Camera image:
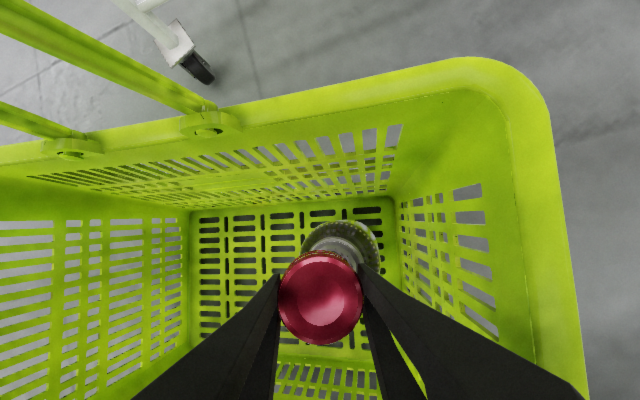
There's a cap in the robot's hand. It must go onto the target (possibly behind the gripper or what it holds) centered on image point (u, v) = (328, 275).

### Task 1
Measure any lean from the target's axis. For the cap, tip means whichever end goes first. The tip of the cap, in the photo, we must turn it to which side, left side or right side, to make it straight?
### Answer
right

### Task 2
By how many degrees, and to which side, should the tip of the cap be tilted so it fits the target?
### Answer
15° to the right

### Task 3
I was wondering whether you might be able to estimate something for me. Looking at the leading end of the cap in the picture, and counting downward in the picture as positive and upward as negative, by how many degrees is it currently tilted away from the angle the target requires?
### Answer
+3°

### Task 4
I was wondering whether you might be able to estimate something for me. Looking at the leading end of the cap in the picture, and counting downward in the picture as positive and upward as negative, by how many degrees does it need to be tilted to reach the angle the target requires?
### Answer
-3°
